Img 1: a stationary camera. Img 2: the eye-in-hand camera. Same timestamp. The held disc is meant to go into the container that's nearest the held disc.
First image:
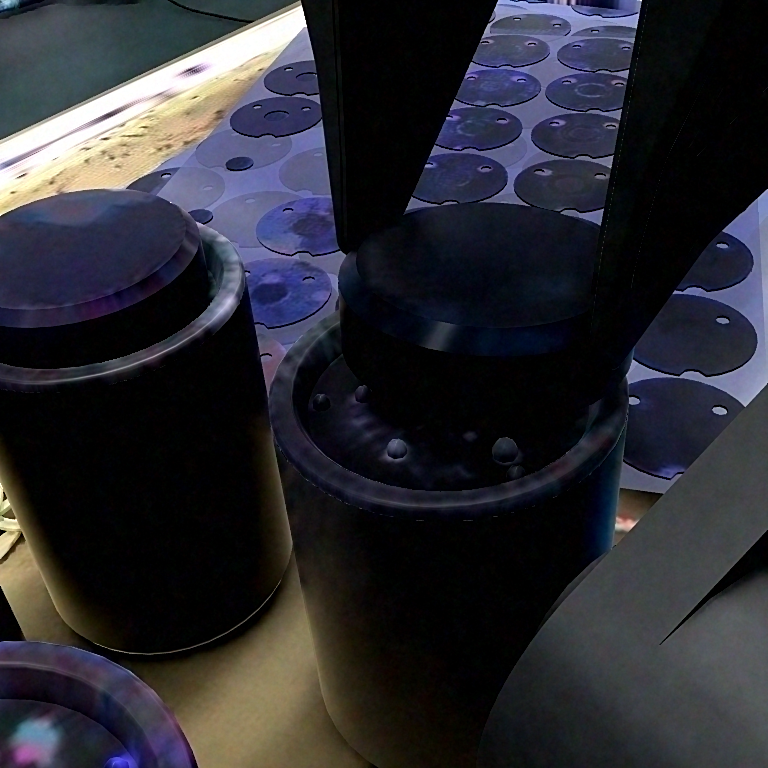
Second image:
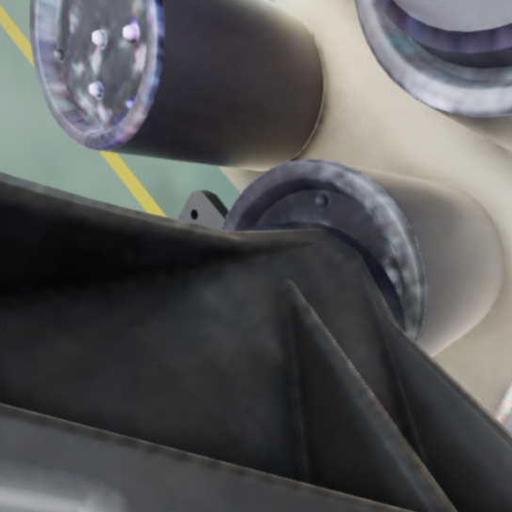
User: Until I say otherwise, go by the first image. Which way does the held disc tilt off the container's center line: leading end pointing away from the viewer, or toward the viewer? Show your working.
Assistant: If it were straight, the held disc would be seen about 54° from end-on
It's seen about 58° from end-on
Its back end leans 58 - 54 = 4° away from the viewer, so its leading end points toward the viewer
Answer: toward

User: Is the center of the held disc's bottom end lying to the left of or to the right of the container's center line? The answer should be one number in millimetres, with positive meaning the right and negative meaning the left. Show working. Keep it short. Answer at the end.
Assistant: Leading end at x=485, y=337, container at x=445, y=379
Gap along the axis ≈ 5.7 mm
Pushed straight in, it lands at x=485, y=359
Its miss has a component of 40.4 px to the right
Scale that way ≈ 4.94 px/mm
Offset = 40.4 / 4.94 = 8.2 mm
Answer: 8.2

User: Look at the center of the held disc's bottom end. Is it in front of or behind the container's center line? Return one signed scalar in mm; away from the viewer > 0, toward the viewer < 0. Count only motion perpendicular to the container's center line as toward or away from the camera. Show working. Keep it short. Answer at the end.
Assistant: The first image: leading end at x=485, y=337, container at x=445, y=379
The second image: leading end at x=304, y=330, container at x=301, y=294
Let g be the gap along the axis, d the offset away from the first image's camera, and s the offset to the right in the first image
s ≈ 8.2 mm
In the first image it looks 8.1 mm out along the axis: 0.78 g + 0.63 d - 0.02 s = 8.1
In the second image it looks 1.4 mm out along the axis: 0.58 g - 0.74 d + 0.32 s = 1.4
Solving: g = 5.7 mm, d = 6.1 mm
Answer: 6.1
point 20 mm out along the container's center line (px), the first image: x=442, y=296
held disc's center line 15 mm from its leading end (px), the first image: x=488, y=271
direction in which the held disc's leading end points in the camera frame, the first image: [0.01, 0.82, 0.57]
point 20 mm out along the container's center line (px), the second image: x=256, y=304
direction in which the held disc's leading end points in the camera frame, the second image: [0.48, -0.30, 0.82]
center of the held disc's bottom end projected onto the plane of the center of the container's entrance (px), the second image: x=315, y=326

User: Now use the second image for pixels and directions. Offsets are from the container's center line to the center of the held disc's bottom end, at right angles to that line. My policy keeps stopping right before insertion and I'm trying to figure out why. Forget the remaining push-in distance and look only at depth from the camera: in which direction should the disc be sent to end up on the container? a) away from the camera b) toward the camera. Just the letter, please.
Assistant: a

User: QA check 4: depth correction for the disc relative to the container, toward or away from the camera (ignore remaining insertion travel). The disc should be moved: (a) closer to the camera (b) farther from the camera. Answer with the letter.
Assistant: b
